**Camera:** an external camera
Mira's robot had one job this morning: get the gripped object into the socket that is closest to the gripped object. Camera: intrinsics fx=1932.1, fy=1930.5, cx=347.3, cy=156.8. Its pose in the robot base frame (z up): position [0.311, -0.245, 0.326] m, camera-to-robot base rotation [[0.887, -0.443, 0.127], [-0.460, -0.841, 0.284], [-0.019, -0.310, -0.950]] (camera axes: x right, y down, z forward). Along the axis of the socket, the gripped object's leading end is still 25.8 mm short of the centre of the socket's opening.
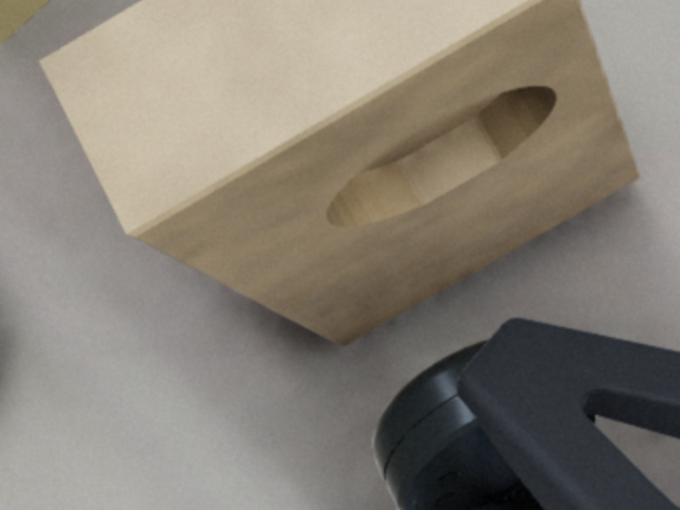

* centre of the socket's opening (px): [442, 159]
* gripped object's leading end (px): [457, 385]
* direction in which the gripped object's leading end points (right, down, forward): [-0.42, -0.73, 0.53]
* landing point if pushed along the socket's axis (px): [369, 224]
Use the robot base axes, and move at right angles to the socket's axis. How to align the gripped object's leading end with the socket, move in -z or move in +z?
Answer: +z
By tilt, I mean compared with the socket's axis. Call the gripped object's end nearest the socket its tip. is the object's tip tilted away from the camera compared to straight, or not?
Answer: yes
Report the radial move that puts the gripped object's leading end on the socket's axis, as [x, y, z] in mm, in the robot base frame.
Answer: [11.2, 0.0, 13.7]
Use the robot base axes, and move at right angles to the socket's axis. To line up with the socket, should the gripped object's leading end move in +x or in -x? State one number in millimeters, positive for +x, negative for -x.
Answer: 11.2
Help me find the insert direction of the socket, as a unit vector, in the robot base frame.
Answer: [0.00, 1.00, 0.00]
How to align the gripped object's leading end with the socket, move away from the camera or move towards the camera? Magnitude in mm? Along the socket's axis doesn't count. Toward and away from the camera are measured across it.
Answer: 11.8 mm towards
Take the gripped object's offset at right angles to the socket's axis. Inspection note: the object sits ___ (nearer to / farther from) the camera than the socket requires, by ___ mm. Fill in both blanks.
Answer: Farther from, 11.8 mm
